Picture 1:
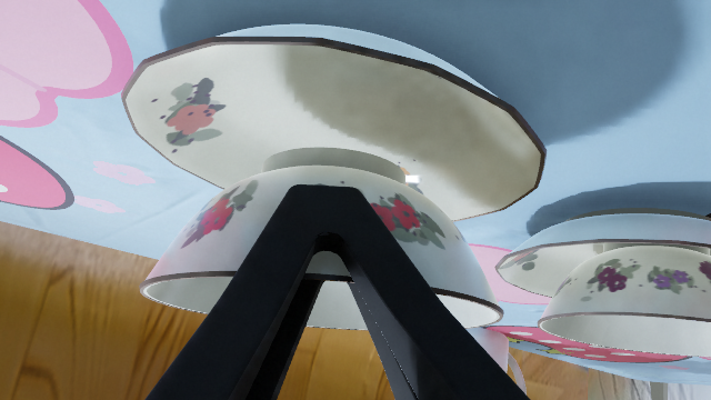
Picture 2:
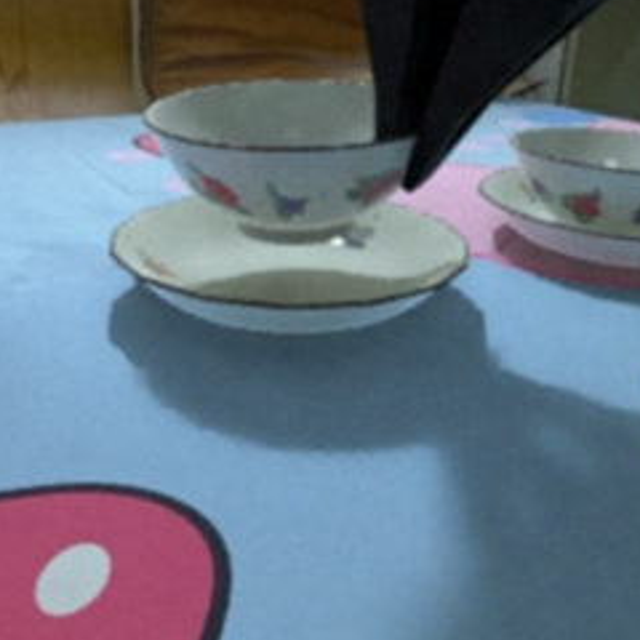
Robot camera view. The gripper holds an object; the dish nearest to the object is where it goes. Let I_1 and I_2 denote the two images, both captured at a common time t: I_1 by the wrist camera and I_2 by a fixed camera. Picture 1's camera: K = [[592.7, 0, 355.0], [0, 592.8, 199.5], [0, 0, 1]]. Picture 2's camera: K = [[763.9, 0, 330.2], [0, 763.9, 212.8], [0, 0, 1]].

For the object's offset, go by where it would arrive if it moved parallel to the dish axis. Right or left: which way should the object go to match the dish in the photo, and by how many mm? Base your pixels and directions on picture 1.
Left, 1 mm

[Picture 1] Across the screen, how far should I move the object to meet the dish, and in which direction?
1 mm to the left

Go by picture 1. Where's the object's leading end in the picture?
(333,175)

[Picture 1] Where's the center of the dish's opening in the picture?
(332,160)

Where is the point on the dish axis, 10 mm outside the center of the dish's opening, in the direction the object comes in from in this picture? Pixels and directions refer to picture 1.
(327,193)

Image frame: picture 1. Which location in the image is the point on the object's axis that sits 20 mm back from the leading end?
(328,245)

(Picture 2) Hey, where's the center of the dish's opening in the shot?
(292,234)

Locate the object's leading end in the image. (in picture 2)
(296,221)

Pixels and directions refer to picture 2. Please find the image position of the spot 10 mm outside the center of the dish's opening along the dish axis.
(293,205)

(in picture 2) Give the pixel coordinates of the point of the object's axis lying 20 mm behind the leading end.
(295,161)

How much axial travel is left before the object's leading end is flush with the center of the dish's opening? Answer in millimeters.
5 mm

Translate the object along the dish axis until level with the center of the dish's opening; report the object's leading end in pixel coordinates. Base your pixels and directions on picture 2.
(296,236)

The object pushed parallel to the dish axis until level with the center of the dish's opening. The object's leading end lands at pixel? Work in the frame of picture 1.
(336,158)

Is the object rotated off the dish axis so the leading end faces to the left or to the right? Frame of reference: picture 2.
Right

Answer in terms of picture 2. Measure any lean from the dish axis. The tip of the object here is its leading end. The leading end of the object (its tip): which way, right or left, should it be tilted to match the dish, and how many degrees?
Left, 3°
